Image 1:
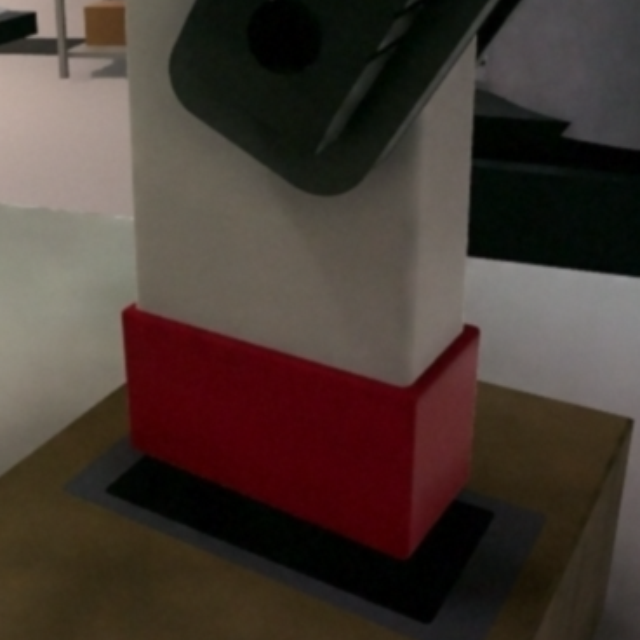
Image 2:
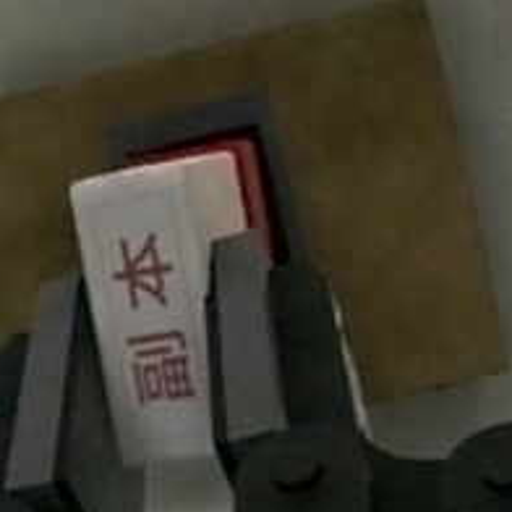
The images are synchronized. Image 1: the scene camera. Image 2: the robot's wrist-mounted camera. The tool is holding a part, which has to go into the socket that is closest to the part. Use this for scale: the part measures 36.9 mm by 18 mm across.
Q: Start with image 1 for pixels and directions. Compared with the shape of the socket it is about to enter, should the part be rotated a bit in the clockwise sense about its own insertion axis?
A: No
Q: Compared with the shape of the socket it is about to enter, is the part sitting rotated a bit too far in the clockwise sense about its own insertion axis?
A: Yes
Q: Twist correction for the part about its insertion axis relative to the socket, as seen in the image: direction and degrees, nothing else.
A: counterclockwise 3°
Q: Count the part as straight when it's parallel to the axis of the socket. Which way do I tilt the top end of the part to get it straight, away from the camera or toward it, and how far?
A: Away from the camera, 2 degrees
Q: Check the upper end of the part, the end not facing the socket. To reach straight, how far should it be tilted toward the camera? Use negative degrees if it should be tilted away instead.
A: -2°
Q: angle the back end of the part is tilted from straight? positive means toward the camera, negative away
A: +2°
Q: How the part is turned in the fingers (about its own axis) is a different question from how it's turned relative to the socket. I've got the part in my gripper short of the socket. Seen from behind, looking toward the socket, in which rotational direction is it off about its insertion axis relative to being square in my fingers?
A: Clockwise
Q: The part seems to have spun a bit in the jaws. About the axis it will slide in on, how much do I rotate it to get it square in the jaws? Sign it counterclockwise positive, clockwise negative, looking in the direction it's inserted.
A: 5°
